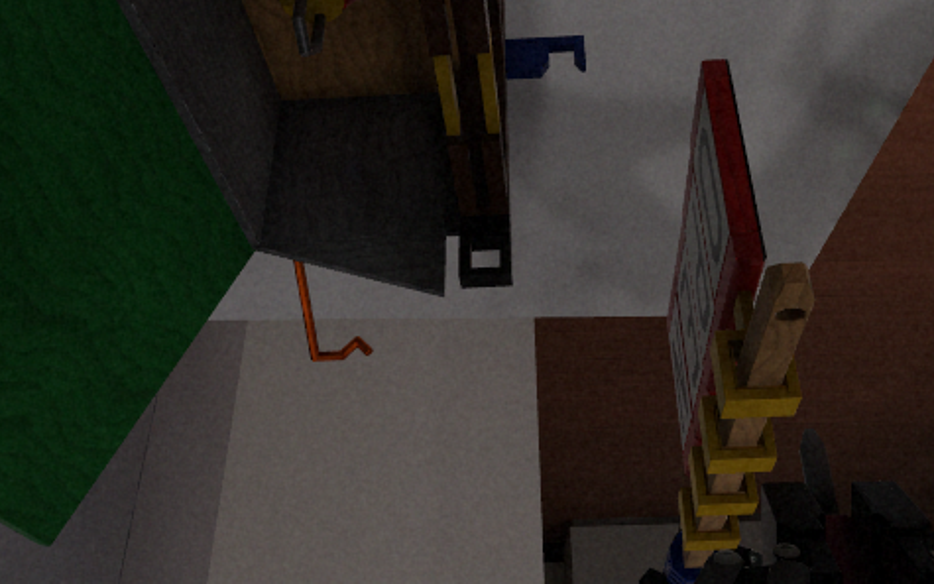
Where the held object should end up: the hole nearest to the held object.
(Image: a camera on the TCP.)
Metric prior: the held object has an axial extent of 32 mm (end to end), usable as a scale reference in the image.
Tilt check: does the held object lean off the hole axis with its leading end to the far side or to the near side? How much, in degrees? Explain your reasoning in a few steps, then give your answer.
Leading end at (808, 429)
20 mm back along its center line: (828, 530)
If it were straight, that would be at (829, 533)
The difference has a component of 2.4 px to the near side
At about 1.28 px/mm, that's 2.4 / 1.28 = 1.9 mm
Its tail end leans asin(1.9 / 20) = 5° that way, so its leading end points to the far side
Answer: 5° to the far side
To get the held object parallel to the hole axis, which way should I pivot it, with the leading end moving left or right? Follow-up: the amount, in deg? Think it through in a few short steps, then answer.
Leading end at (808, 429)
20 mm back along its center line: (828, 530)
If it were straight, that would be at (829, 533)
The difference has a component of 1.1 px left
At about 5.38 px/mm, that's 1.1 / 5.38 = 0.2 mm
Its tail end leans asin(0.2 / 20) = 1° that way, so its leading end points right
Answer: 1° left
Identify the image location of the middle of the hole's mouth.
(789, 314)
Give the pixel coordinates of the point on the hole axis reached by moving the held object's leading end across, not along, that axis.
(813, 429)
